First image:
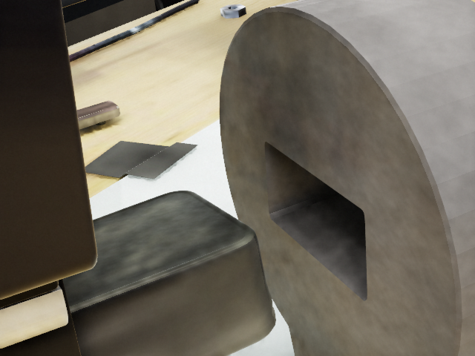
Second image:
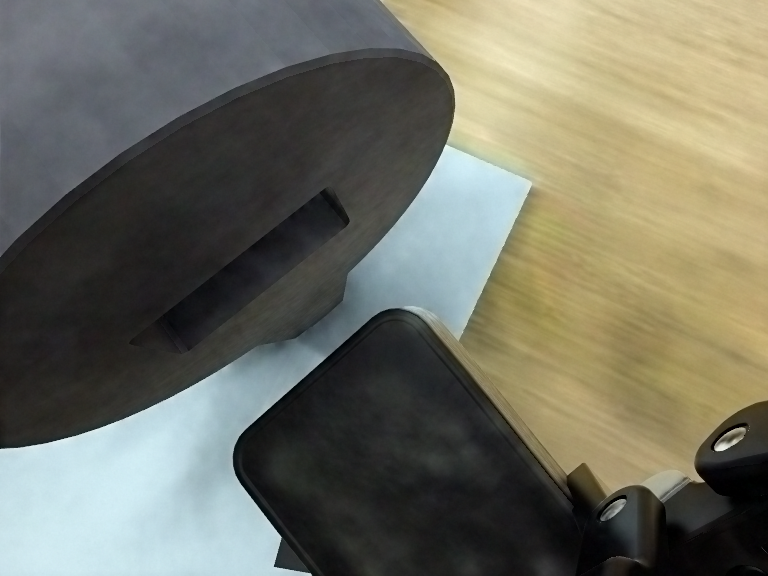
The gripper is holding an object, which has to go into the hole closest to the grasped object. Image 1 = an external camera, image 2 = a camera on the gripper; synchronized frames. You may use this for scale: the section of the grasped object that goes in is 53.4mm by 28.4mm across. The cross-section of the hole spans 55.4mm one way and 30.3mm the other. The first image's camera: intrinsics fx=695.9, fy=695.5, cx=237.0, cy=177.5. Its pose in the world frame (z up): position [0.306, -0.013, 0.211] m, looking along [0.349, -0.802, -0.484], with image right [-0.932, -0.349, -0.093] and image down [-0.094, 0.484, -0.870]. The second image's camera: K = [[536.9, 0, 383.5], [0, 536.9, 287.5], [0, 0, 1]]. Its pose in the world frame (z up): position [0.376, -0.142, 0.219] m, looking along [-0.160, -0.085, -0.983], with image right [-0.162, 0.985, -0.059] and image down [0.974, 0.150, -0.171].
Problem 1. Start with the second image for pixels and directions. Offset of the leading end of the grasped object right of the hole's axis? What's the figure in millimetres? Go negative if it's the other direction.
0.6

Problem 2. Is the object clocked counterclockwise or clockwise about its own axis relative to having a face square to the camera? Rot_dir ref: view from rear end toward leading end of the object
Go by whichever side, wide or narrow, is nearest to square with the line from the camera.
Counterclockwise

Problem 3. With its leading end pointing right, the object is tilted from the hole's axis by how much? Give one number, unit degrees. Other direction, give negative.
-1

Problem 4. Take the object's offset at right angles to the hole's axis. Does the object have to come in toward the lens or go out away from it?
in

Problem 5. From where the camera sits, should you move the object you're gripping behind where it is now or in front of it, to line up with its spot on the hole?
In front

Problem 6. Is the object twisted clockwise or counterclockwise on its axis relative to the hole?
Counterclockwise

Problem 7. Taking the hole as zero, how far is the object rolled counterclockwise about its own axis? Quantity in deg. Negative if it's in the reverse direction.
10
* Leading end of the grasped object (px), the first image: (234, 250)
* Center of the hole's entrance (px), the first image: (311, 215)
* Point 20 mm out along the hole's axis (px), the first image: (253, 237)
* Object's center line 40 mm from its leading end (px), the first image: (103, 303)
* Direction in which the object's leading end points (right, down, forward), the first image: [0.87, -0.32, 0.38]
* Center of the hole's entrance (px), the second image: (251, 276)
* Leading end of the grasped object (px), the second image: (322, 365)
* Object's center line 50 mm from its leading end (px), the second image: (467, 543)
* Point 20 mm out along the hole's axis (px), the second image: (302, 342)
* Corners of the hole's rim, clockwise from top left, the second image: (122, 346), (333, 181), (350, 223), (184, 354)
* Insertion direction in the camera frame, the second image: [-0.63, -0.76, 0.17]
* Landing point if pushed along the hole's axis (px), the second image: (254, 277)
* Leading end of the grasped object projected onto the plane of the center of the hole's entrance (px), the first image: (312, 221)

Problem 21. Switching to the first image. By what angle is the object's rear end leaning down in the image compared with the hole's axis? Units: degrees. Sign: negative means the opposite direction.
1
